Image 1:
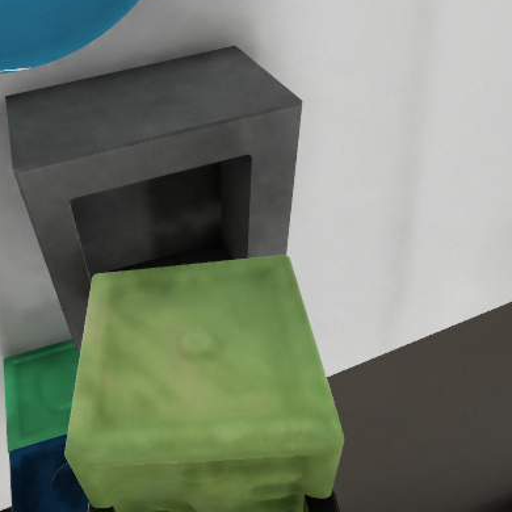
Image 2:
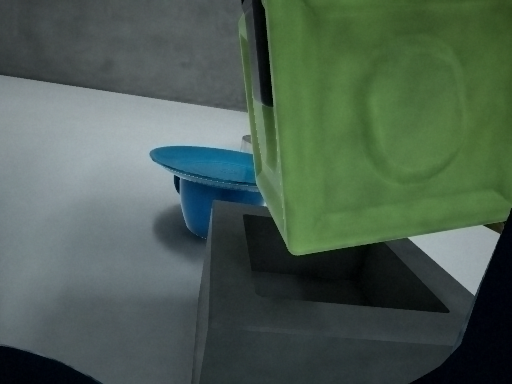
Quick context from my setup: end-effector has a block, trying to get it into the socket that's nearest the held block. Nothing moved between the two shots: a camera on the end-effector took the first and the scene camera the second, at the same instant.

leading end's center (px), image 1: [195, 324]
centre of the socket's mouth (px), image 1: [169, 246]
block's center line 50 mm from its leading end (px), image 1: [207, 491]
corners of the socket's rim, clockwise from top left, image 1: [67, 199], [251, 153], [247, 282], [101, 323]
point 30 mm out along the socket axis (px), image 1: [199, 312]
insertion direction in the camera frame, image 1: [-0.25, -0.63, 0.74]
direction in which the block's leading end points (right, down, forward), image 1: [0.03, -0.66, 0.75]
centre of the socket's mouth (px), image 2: [328, 254]
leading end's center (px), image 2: [361, 199]
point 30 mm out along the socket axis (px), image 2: [351, 170]
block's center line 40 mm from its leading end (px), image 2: [360, 50]
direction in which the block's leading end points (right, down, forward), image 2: [0.10, 0.95, 0.31]
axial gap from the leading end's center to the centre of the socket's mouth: 24.5 mm
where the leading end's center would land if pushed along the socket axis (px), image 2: [340, 273]
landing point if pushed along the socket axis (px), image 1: [172, 272]
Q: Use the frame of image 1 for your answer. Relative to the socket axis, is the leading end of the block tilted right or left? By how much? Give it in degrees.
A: right, 15°
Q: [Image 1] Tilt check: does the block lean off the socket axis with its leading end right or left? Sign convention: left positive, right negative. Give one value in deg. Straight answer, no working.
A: -15
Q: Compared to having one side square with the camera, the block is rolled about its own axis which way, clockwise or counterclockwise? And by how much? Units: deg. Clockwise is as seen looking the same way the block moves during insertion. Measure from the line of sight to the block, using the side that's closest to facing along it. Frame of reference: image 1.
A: counterclockwise, 2°
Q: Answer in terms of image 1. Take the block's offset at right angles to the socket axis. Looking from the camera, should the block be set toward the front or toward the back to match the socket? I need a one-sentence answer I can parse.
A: It should be set toward the front.
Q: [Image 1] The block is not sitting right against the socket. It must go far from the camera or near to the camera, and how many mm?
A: Near to the camera, by 12.0 mm.
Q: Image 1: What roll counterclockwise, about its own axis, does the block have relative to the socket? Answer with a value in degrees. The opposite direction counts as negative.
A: 2
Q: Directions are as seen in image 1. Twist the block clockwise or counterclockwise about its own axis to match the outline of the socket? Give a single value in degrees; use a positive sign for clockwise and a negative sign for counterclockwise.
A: 2
